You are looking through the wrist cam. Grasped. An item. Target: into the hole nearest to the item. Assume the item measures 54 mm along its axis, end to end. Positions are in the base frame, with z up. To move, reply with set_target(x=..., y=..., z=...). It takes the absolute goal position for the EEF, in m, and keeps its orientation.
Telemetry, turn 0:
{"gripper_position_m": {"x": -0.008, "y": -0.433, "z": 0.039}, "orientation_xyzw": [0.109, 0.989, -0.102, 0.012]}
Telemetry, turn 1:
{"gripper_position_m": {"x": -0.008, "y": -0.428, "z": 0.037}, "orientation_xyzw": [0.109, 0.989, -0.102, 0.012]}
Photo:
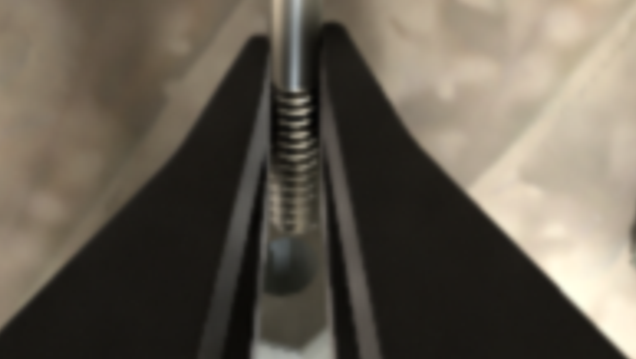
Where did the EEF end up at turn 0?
{"x": -0.008, "y": -0.433, "z": 0.039}
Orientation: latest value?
[0.109, 0.989, -0.102, 0.012]
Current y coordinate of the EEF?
-0.428 m
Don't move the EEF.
set_target(x=-0.008, y=-0.428, z=0.037)
